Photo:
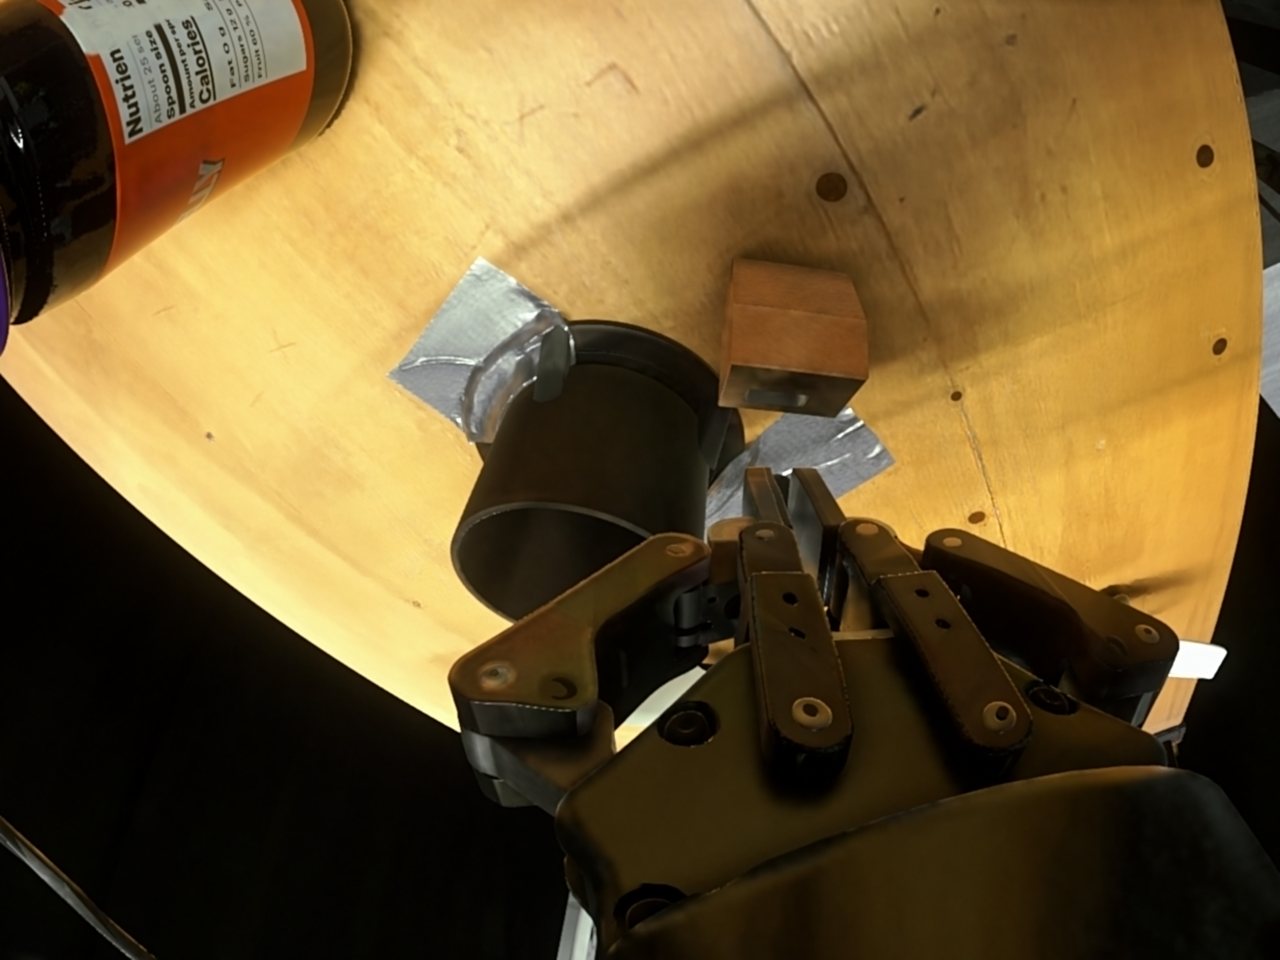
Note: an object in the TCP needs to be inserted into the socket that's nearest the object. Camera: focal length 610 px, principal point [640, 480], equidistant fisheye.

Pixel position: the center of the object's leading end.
[775, 475]

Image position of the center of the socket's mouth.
[775, 398]

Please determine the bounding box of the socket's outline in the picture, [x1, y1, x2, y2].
[745, 389, 806, 407]

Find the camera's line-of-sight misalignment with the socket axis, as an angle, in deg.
68

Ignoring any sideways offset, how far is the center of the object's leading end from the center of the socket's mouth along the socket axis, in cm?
1.9 cm

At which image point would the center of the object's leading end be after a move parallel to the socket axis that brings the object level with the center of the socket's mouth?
[778, 413]

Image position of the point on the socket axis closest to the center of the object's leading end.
[772, 464]

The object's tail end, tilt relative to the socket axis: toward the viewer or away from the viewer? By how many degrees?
1° toward

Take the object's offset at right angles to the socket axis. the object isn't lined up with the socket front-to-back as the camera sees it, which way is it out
back, away from the camera

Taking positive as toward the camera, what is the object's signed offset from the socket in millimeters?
-12 mm

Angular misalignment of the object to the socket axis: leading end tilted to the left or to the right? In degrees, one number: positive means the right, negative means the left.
-5

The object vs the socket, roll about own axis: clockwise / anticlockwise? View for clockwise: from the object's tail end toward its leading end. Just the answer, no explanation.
Anticlockwise

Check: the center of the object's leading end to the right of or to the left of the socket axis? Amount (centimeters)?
0.1 cm right

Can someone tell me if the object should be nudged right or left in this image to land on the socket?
It should be nudged left.
